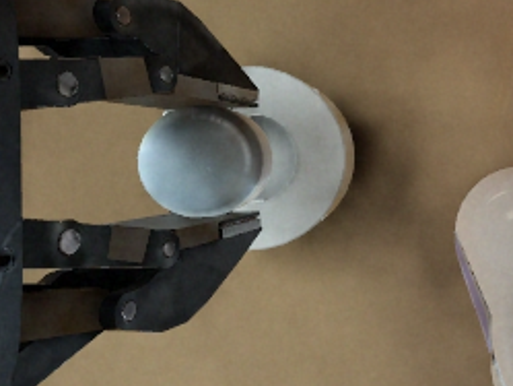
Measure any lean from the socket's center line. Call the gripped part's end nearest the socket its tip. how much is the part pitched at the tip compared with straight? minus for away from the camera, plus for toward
-7°
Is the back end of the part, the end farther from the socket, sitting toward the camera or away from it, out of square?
Toward the camera
